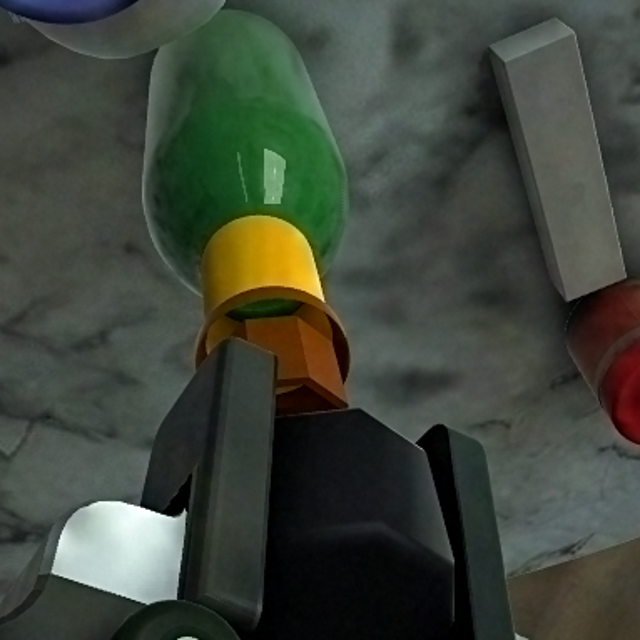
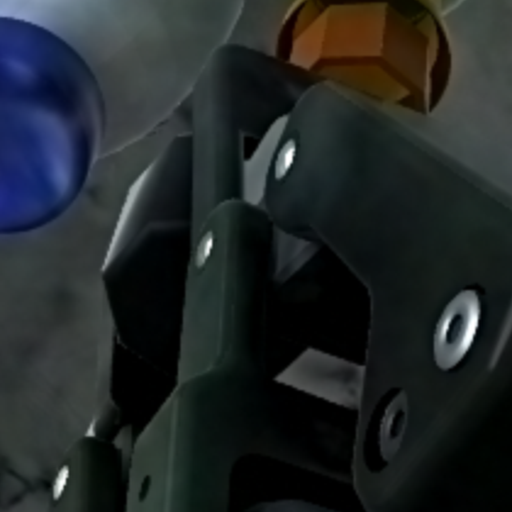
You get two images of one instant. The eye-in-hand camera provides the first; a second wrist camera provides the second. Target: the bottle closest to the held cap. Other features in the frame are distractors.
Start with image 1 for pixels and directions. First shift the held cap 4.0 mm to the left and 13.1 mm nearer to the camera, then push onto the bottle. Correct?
No. That move goes the wrong way. Tilt the held cap's rear end 3° to the right, pivoting on its leading end. Shift the held cap 4.0 mm to the left and 13.1 mm further from the camera. Then slide it straight on.
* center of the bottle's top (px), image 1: (284, 432)
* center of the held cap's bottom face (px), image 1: (323, 487)
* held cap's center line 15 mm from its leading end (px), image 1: (332, 578)
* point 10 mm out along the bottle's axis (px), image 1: (290, 474)
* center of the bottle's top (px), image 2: (354, 120)
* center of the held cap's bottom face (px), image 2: (234, 207)
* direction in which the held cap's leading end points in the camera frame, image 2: [0.19, -0.53, 0.83]
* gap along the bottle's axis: 28.2 mm
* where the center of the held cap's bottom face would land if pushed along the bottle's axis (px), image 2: (260, 105)
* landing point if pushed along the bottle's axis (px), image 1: (297, 360)
